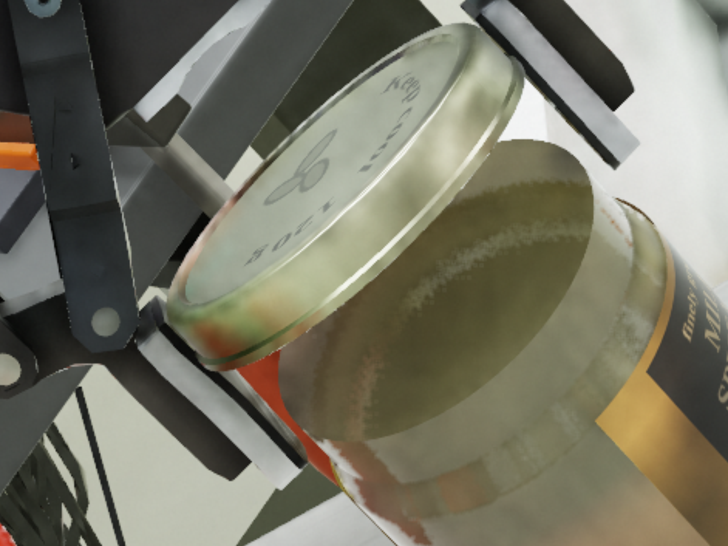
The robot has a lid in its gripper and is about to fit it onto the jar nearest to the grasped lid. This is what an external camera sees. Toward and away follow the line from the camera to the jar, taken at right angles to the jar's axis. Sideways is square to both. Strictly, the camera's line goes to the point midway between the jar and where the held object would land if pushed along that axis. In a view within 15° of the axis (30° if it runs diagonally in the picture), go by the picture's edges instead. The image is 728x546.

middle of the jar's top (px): [432, 287]
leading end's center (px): [362, 215]
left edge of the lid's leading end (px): [204, 366]
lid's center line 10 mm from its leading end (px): [322, 174]
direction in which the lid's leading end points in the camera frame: [0.68, 0.70, 0.20]
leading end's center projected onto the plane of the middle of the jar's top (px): [432, 290]
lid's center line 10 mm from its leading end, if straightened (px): [327, 178]

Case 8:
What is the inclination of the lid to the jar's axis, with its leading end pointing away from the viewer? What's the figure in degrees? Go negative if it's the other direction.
-17

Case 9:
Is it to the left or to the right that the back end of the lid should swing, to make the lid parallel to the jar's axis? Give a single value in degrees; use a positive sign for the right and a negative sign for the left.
1

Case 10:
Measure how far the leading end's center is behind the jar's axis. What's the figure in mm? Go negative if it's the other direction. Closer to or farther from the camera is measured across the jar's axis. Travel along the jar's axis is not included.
-0.6

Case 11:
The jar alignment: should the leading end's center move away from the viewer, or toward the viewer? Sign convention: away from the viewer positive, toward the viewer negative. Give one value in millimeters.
0.6
